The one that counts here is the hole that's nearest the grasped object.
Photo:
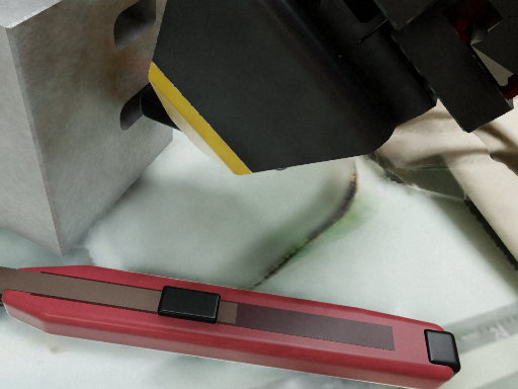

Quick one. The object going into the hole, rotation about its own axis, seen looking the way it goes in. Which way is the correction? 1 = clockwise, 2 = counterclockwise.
2
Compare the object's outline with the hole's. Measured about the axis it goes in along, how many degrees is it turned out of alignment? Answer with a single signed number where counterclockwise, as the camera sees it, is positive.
-4 degrees
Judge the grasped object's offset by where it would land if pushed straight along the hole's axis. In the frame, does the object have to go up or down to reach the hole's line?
It has to go down in the frame.
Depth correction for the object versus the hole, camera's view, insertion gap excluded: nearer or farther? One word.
nearer
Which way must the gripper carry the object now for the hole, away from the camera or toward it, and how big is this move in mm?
Toward the camera, 5 mm.
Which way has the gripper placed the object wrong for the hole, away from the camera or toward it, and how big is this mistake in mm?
Away from the camera, 5 mm.
